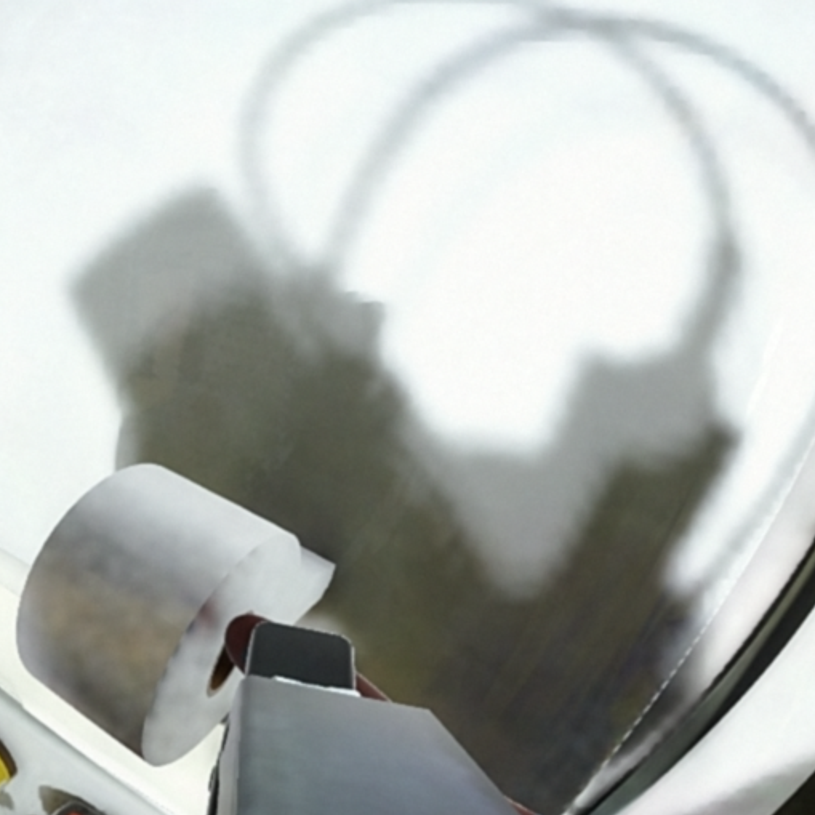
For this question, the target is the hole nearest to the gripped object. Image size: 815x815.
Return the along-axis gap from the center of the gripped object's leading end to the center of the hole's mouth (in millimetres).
2 mm
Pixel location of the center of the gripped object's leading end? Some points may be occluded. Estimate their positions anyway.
(228, 625)
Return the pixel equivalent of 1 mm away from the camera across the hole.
1.0
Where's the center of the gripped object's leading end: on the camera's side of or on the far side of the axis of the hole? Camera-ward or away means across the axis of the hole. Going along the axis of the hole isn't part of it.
camera's side
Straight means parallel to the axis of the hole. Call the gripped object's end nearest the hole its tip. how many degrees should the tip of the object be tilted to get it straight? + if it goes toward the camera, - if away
+5°
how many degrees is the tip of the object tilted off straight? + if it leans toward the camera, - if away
-5°
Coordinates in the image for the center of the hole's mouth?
(230, 655)
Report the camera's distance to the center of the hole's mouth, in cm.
17.0 cm
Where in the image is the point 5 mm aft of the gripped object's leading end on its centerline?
(243, 637)
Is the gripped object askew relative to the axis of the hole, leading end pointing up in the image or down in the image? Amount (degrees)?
up, 5°
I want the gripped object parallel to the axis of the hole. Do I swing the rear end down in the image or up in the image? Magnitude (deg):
up, 5°
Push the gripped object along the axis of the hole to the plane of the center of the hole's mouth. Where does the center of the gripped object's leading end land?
(222, 622)
